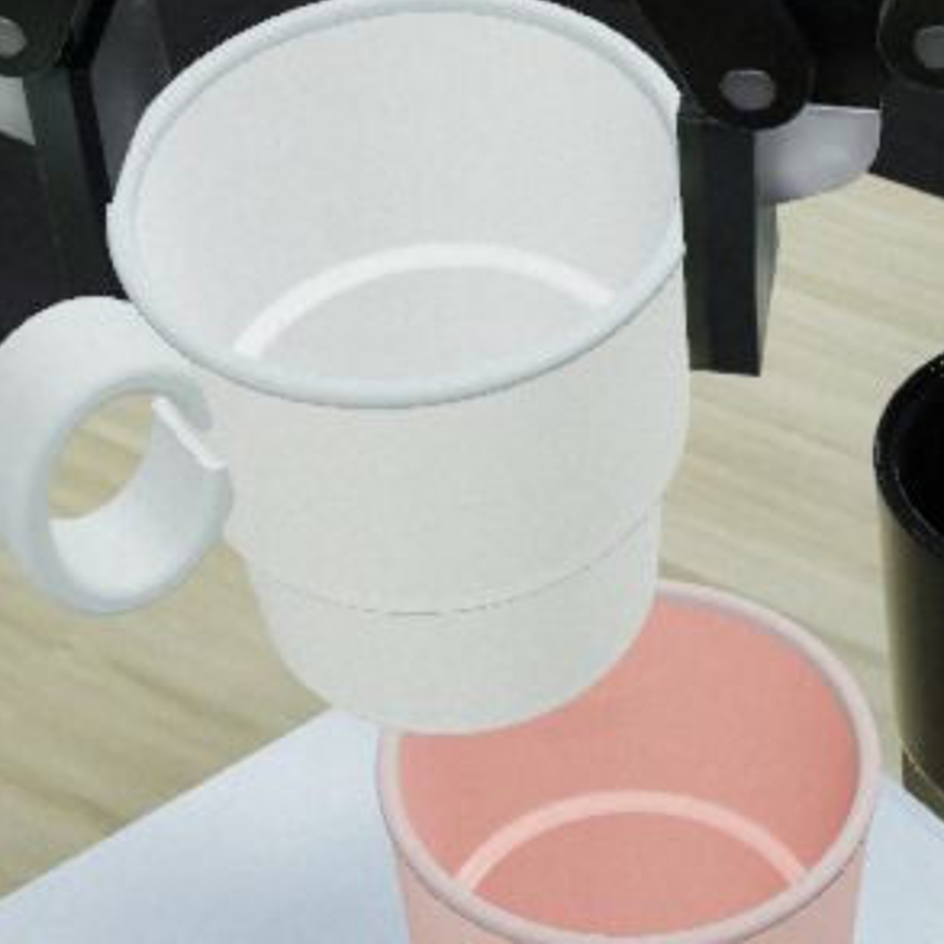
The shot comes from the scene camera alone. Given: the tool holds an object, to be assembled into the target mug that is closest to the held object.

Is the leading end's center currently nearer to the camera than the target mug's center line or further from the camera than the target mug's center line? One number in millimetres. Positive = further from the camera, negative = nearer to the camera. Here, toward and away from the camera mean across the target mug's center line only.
2.6
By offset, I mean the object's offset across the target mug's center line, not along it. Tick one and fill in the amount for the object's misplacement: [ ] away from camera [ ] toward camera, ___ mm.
Away from camera, 2.6 mm
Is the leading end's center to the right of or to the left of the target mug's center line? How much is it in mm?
Left, 19.2 mm
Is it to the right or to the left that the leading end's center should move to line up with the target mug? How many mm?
Right, 19.2 mm
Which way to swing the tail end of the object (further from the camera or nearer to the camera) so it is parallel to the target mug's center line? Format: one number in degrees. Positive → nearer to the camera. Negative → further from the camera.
-7
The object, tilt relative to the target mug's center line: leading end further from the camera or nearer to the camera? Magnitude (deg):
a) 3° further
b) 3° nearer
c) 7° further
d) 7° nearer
c
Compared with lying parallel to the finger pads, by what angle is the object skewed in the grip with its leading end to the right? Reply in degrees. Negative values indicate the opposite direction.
1
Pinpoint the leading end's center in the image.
[460, 581]
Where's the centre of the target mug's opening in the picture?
[627, 751]
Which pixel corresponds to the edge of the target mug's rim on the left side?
[394, 762]
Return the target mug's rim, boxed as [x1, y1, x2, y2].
[396, 589, 858, 932]
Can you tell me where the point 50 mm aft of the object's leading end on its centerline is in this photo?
[419, 284]
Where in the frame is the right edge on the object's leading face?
[656, 566]
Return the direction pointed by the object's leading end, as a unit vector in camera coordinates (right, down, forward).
[0.07, 0.73, 0.68]
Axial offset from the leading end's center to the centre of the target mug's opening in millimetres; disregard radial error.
27.5 mm
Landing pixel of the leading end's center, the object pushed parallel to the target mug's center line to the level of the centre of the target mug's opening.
[471, 743]
